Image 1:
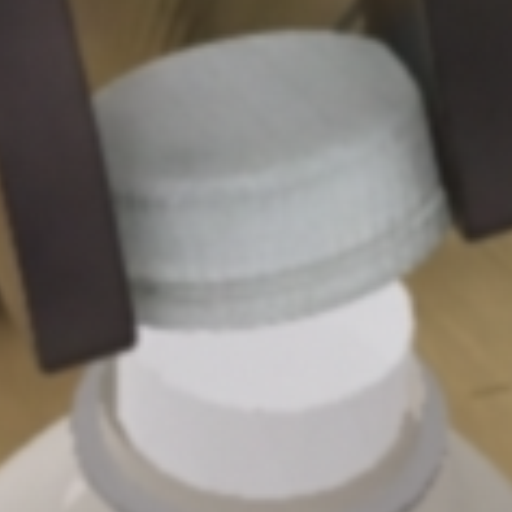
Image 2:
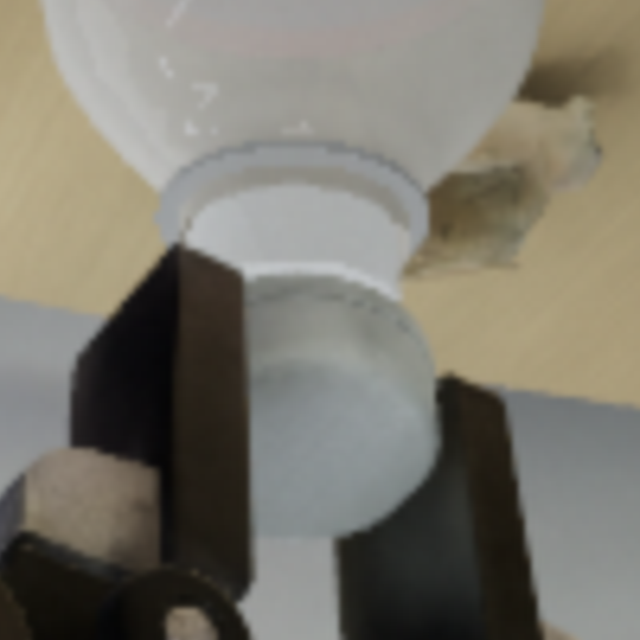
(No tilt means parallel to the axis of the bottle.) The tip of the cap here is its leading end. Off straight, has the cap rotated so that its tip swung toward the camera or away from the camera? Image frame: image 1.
Toward the camera
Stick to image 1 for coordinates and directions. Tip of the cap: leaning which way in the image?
Right
